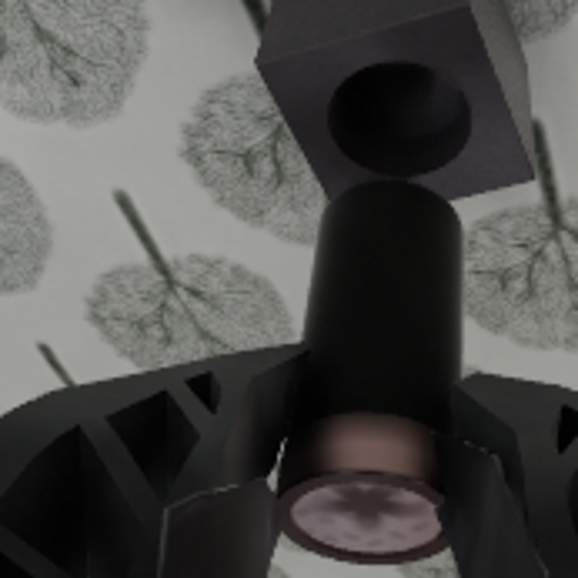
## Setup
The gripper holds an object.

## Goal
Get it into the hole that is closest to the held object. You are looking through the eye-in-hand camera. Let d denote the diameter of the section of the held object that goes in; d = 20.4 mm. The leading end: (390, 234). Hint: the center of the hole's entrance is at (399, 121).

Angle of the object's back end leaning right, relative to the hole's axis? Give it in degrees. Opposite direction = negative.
1
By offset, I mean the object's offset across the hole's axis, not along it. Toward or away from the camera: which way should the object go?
Toward the camera
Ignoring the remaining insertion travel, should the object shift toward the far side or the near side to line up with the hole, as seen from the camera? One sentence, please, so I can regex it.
It should shift toward the near side.
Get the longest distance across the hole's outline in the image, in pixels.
145 px
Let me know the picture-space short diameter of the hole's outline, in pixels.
114 px
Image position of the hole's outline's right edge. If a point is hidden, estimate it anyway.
(471, 128)
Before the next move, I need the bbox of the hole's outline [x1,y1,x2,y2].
[327, 62, 471, 176]
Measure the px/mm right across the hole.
6.6
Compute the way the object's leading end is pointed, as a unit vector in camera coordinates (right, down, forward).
[0.06, -0.63, 0.78]
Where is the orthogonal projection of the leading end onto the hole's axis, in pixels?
(391, 210)
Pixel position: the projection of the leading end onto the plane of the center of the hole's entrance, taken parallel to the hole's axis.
(398, 145)
